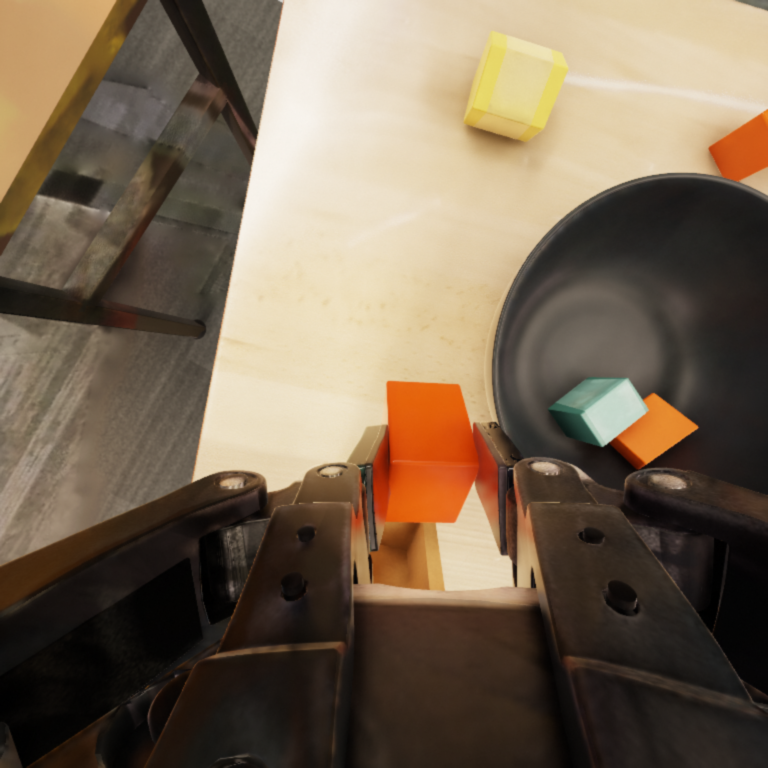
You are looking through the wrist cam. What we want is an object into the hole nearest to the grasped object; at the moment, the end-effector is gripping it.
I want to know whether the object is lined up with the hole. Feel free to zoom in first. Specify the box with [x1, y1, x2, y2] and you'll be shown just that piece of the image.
[210, 340, 530, 660]
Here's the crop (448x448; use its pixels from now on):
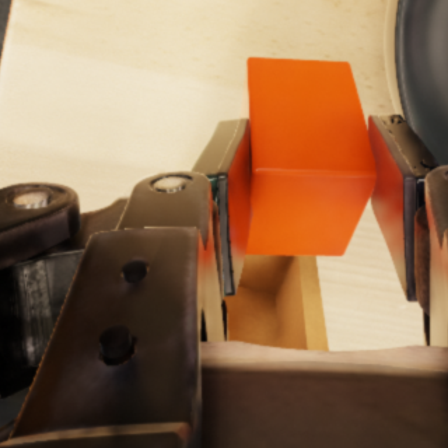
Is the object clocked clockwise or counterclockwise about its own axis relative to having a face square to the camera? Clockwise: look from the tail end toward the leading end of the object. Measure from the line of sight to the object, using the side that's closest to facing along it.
counterclockwise
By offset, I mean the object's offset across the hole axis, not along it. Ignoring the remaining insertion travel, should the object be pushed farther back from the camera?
No.
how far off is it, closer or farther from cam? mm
farther, 10.4 mm
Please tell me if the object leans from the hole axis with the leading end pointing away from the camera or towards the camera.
away
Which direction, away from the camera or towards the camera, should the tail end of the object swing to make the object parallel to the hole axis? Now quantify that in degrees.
20 degrees away
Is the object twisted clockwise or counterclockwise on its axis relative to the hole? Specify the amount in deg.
6 degrees counterclockwise
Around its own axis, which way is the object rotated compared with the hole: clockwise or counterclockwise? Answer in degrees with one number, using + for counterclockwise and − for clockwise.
6
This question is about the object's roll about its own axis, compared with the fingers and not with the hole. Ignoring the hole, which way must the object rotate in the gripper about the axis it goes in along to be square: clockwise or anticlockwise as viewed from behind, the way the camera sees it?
clockwise
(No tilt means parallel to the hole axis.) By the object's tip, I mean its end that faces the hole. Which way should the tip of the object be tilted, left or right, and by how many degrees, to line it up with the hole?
Left, 5 degrees
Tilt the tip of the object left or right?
Left
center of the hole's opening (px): (254, 288)
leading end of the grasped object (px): (285, 195)
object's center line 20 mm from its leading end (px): (296, 151)
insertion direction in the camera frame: [-0.30, 0.87, 0.40]
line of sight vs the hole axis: 44 degrees
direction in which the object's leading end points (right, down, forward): [-0.08, 0.74, 0.67]
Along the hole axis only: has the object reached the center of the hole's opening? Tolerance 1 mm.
no
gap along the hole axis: 26.0 mm
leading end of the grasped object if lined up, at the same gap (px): (284, 220)
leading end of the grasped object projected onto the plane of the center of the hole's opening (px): (257, 260)
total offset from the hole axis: 10.7 mm
